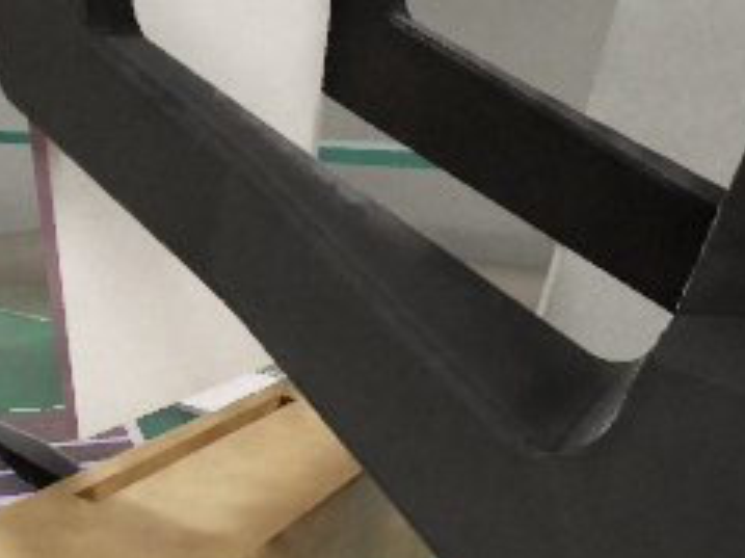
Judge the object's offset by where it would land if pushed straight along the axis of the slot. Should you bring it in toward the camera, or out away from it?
In toward the camera
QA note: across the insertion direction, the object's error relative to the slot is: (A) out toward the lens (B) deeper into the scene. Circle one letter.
B
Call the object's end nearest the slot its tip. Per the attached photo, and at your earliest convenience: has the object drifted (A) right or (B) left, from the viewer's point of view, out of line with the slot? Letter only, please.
B
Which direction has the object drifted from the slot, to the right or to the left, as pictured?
It has drifted to the left.
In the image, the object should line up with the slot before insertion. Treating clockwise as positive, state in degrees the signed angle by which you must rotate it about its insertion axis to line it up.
-6°
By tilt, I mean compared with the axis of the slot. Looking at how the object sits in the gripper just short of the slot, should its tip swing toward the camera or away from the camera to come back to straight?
Its tip should swing 3° toward the camera.
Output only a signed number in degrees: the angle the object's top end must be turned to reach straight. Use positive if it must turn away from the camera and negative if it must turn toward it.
3
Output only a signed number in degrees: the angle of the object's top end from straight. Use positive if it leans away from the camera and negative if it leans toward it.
-3
